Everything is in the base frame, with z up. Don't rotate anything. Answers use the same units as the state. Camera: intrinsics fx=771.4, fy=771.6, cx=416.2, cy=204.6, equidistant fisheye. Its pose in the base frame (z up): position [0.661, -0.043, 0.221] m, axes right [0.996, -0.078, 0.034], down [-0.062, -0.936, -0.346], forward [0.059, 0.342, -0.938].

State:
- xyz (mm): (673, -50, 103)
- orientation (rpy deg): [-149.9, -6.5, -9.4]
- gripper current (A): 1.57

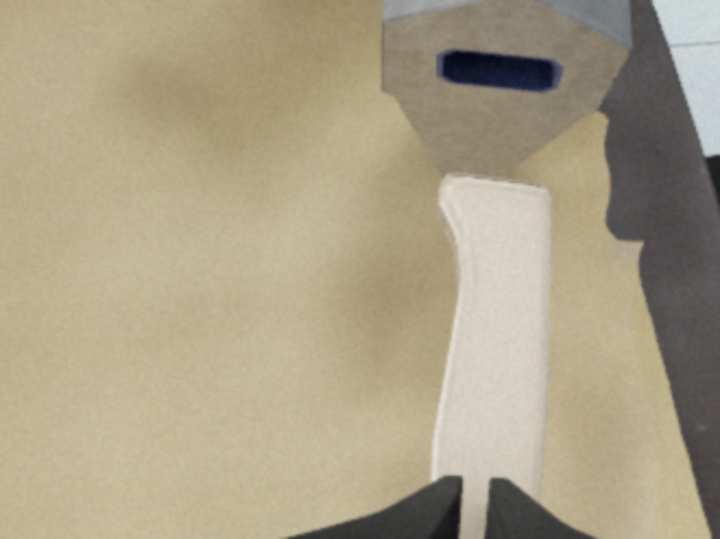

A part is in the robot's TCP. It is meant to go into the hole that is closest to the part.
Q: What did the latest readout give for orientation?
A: [-149.9, -6.5, -9.4]
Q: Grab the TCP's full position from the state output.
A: (673, -50, 103)
